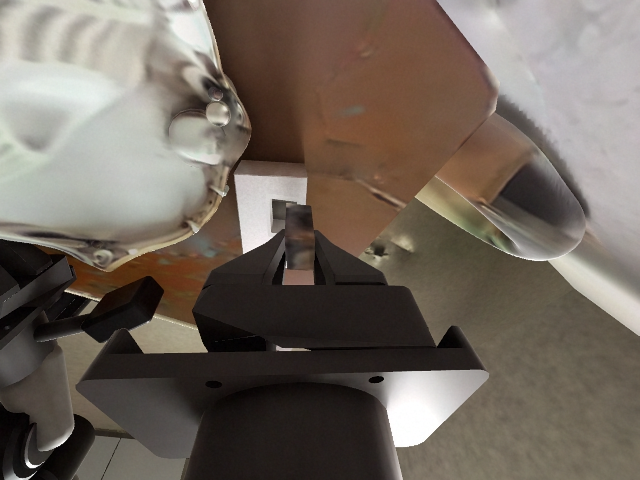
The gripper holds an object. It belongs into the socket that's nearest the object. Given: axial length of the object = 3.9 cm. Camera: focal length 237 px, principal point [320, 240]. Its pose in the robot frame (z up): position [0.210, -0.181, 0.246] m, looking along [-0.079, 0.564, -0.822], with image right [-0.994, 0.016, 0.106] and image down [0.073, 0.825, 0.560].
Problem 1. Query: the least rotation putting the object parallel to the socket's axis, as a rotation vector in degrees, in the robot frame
[-2, 0, 0]
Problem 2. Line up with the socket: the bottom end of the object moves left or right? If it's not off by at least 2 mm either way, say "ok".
Left
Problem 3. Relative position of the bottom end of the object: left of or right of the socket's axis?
Right
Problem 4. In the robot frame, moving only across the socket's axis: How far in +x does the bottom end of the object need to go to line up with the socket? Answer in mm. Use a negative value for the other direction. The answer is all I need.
+11.3
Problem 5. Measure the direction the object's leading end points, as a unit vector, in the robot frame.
[0.01, 0.03, -1.00]
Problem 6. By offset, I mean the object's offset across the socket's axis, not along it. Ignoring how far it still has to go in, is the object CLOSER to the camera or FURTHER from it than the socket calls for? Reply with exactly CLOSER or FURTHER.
CLOSER
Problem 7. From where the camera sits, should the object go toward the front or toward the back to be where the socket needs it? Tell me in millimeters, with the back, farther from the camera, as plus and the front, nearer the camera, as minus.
+5.0 mm
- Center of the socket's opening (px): [283, 218]
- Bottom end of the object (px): [298, 221]
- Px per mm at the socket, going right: 1.3
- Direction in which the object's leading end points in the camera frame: [-0.11, -0.53, 0.84]
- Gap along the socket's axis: 13.8 mm
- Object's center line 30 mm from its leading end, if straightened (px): [300, 244]
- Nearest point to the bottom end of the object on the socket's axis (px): [283, 227]
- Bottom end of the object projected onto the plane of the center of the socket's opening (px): [297, 212]
